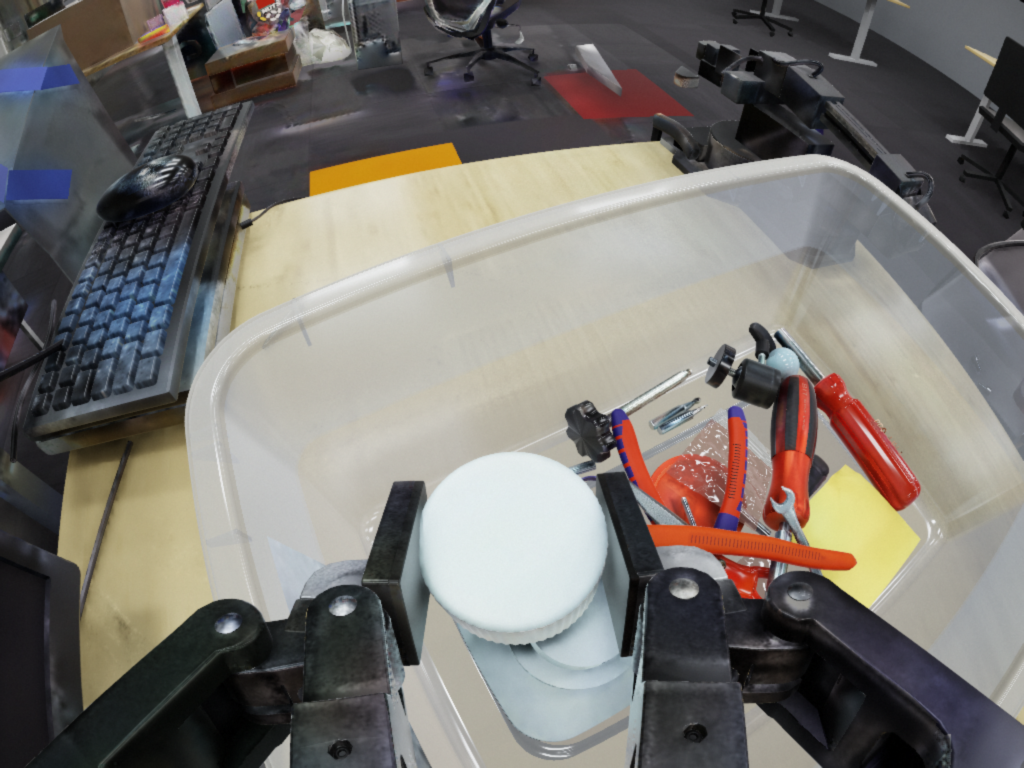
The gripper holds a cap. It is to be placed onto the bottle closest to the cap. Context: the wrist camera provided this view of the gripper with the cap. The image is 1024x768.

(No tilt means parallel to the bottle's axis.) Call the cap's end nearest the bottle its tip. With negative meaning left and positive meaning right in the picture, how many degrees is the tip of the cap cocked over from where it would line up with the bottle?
4°
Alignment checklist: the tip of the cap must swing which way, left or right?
left
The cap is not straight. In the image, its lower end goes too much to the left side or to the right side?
right
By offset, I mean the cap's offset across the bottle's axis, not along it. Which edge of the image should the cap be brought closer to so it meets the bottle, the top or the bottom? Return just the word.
bottom
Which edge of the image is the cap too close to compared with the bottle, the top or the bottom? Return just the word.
top
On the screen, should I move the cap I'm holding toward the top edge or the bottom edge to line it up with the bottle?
bottom
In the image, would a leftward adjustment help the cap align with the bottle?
No
